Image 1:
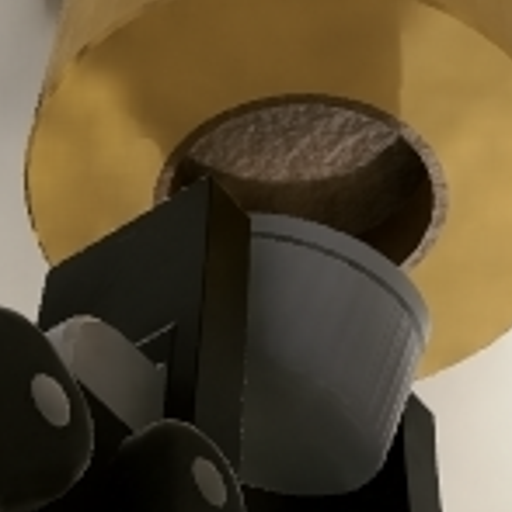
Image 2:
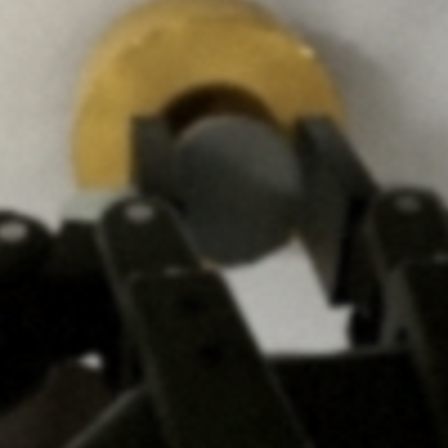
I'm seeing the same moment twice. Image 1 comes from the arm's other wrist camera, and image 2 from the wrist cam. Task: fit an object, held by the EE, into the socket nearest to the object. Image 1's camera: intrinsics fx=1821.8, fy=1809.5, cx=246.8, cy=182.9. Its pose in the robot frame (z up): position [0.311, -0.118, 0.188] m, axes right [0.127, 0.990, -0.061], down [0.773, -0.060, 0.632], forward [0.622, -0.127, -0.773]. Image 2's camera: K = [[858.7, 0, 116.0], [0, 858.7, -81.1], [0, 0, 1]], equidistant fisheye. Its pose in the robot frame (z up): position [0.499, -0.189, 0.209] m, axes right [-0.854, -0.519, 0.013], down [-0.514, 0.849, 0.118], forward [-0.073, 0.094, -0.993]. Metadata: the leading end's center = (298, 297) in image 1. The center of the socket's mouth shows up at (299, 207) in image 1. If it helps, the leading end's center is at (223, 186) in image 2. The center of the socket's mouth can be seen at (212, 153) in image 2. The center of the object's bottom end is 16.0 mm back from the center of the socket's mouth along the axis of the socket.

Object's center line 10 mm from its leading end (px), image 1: (266, 373)
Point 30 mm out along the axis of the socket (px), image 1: (287, 400)
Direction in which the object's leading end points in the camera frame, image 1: [0.34, -0.74, 0.58]
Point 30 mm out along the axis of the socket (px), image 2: (231, 212)
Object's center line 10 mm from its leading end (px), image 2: (231, 190)
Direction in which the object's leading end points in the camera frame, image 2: [-0.03, 0.24, 0.97]
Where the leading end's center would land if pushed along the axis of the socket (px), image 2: (214, 157)
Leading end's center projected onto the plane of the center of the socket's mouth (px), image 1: (303, 201)
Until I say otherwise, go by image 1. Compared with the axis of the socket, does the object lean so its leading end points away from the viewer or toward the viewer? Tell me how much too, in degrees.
13° toward
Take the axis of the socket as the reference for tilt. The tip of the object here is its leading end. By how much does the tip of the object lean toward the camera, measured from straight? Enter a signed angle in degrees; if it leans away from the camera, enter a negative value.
13°
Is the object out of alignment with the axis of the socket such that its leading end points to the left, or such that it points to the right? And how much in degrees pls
16° right
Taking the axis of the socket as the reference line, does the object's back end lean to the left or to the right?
Left
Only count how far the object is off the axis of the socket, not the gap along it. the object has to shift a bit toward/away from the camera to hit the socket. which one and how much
away, 0.9 mm
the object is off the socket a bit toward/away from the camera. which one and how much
toward, 0.9 mm
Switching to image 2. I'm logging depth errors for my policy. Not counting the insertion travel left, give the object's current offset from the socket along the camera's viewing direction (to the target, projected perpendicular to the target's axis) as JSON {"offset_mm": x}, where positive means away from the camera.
{"offset_mm": 1.0}
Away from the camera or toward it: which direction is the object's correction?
Toward the camera.
